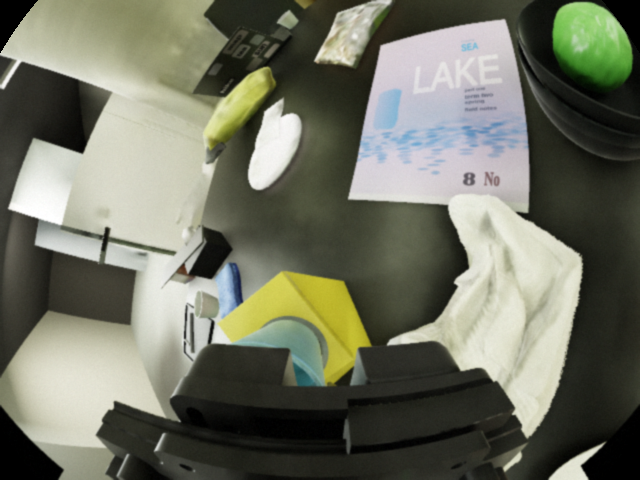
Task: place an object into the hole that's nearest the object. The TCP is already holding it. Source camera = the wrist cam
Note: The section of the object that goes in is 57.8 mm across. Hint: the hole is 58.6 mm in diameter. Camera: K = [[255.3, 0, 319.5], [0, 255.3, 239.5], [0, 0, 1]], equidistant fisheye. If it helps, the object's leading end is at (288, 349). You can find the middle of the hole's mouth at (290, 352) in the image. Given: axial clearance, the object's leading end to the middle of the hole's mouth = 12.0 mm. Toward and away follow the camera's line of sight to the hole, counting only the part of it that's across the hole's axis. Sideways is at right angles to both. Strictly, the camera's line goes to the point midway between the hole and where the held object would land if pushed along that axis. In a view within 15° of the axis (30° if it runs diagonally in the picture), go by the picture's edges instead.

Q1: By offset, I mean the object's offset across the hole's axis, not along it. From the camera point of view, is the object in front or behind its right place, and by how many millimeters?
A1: In front, 7.2 mm

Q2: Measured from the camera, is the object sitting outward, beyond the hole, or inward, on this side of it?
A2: Inward

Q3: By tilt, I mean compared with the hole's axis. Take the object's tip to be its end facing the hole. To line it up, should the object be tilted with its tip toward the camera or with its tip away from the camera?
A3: Tilt it 6° with its tip away from the camera.

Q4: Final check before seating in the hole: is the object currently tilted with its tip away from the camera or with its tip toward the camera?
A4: It is tilted with its tip 6° toward the camera.

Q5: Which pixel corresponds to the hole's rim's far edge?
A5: (276, 376)

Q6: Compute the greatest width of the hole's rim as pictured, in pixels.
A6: 64 px

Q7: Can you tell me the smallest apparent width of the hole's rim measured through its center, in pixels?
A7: 57 px

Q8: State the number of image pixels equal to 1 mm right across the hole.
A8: 1.1

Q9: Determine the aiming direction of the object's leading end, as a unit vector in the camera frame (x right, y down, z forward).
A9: [0.10, 0.00, 1.00]

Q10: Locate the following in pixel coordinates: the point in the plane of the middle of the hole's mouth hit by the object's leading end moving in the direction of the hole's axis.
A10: (291, 344)

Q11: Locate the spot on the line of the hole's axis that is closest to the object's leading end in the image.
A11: (287, 356)

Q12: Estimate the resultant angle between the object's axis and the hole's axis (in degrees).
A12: 6 degrees
